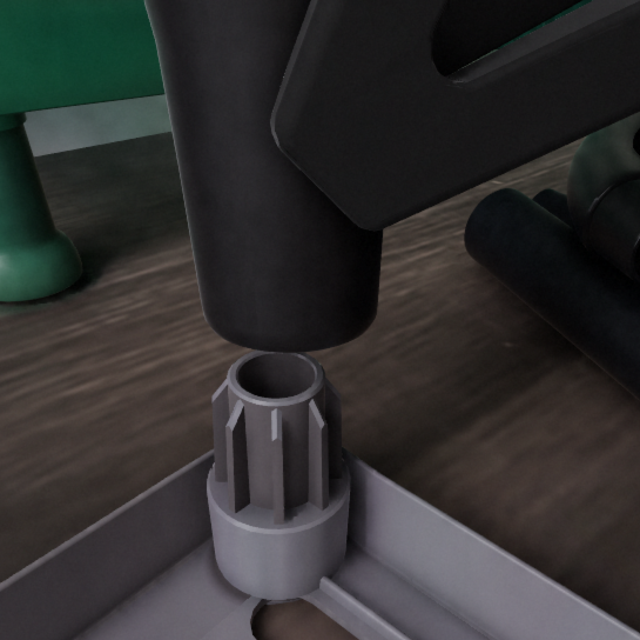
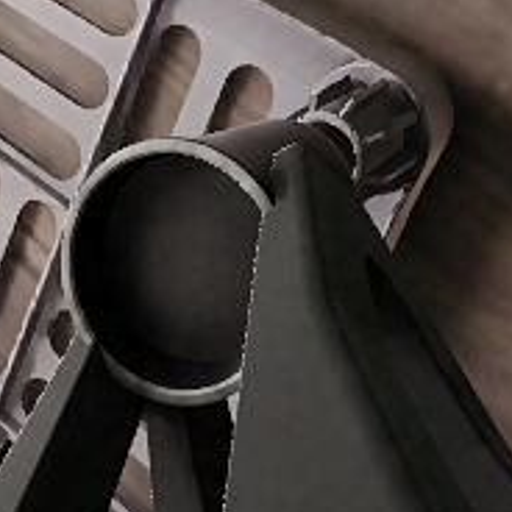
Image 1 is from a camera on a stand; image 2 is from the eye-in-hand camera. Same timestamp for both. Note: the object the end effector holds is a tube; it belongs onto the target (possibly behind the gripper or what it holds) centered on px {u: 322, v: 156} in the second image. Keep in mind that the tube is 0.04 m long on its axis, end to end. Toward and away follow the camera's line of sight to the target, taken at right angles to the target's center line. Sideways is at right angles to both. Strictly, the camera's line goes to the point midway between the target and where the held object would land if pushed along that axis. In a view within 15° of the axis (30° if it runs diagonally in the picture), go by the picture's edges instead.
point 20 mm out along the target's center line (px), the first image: (270, 243)

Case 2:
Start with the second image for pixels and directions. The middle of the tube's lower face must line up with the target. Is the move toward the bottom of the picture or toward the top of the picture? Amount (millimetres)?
up, 2 mm

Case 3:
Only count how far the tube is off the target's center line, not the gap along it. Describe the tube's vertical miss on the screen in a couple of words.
Too far down
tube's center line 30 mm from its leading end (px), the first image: (279, 55)
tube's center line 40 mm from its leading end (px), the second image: (171, 270)
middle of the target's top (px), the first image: (276, 373)
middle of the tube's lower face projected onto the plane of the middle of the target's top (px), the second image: (313, 176)
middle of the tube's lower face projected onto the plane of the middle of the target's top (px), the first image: (293, 384)

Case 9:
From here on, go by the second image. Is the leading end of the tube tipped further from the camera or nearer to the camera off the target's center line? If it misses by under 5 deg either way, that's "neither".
further
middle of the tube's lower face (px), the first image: (292, 318)

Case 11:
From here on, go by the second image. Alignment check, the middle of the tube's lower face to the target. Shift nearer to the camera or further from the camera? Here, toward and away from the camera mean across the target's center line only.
nearer

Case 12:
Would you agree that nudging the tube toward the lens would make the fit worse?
No
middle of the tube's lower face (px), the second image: (284, 193)

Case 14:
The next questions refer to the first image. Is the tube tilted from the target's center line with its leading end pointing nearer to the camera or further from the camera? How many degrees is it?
nearer, 8 deg

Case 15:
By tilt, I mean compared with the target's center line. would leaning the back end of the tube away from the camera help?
no

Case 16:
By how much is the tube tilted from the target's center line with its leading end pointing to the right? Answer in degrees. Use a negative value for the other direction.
1

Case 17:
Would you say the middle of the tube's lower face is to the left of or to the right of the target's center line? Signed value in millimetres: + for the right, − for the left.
2

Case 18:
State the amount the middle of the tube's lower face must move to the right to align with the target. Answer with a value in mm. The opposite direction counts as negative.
-2
